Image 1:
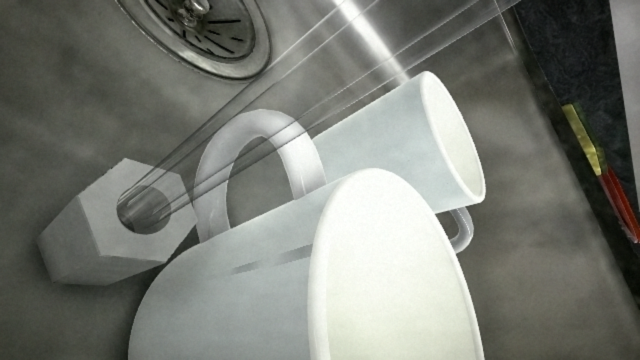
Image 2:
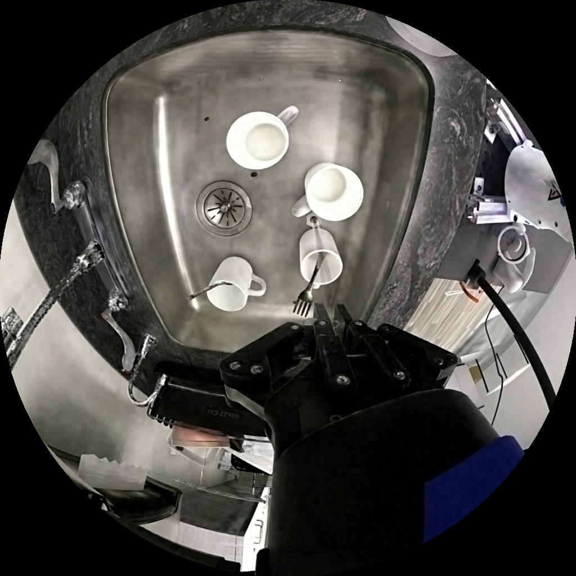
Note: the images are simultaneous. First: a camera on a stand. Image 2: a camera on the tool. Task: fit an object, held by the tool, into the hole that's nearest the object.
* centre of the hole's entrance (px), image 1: (145,209)
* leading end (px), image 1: (140,208)
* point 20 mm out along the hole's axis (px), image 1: (183,184)
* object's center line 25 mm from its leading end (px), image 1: (190,172)
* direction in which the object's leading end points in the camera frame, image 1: [-0.73, 0.34, 0.59]
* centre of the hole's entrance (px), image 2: (313,219)
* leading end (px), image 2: (314,221)
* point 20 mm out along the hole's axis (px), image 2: (315,224)
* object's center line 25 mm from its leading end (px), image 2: (315,227)
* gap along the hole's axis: 2.0 mm
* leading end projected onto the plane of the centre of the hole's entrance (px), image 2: (314,220)
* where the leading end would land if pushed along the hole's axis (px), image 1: (137,210)
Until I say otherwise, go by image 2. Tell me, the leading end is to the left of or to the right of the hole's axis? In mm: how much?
0.5 mm right
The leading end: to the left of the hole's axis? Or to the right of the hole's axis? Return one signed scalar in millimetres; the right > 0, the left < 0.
0.5
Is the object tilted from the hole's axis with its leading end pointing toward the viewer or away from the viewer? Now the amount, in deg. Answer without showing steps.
0.5° toward
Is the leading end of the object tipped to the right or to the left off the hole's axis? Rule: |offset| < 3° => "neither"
neither
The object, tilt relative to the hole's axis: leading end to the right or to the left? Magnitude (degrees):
0.7° right
